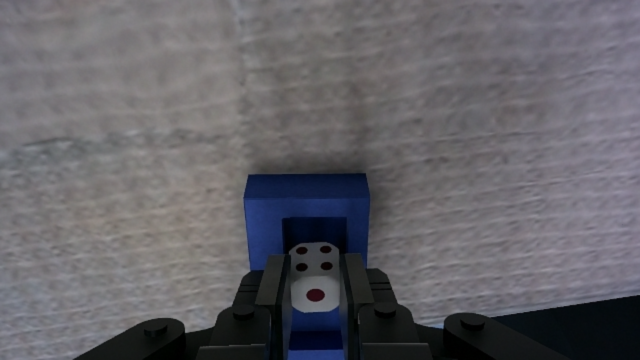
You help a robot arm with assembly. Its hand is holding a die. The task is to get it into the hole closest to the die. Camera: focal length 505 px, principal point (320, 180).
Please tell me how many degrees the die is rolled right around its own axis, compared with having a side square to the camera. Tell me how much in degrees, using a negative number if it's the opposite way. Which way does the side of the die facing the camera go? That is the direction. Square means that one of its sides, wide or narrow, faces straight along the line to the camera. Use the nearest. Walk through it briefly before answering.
Across its leading end, its midline runs from (290, 260) to (338, 258)
Square to the camera, that would run from (290, 260) to (338, 259)
So it's rolled about 2° left
Final answer: -2

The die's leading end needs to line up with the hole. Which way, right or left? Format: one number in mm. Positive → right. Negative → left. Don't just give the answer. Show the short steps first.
Leading end at (314, 259), hole at (315, 244)
Gap along the axis ≈ 1.2 mm
Pushed straight in, it lands at (314, 257)
Its miss has a component of 1.1 px left
Scale that way ≈ 2.98 px/mm
Offset = 1.1 / 2.98 = 0.4 mm
Final answer: 0.4

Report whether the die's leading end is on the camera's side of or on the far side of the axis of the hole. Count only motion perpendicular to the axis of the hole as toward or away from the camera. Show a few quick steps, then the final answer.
Leading end at (314, 259), hole at (315, 244)
Gap along the axis ≈ 1.2 mm
Pushed straight in, it lands at (314, 257)
Its miss has a component of 13.3 px away from the camera
Scale that way ≈ 2.38 px/mm
Offset = 13.3 / 2.38 = 5.6 mm
Final answer: far side

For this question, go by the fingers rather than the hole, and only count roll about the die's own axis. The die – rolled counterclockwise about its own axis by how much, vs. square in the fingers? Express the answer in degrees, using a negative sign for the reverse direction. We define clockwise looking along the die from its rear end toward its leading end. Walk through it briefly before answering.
Across its leading end, its midline runs from (290, 260) to (338, 258)
Square in the fingers, that would run from (290, 260) to (338, 259)
So it's rolled about 2° counterclockwise
Final answer: 2

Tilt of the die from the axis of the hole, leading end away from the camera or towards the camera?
towards
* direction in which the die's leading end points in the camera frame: [-0.03, -0.55, 0.83]
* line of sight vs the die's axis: 42°
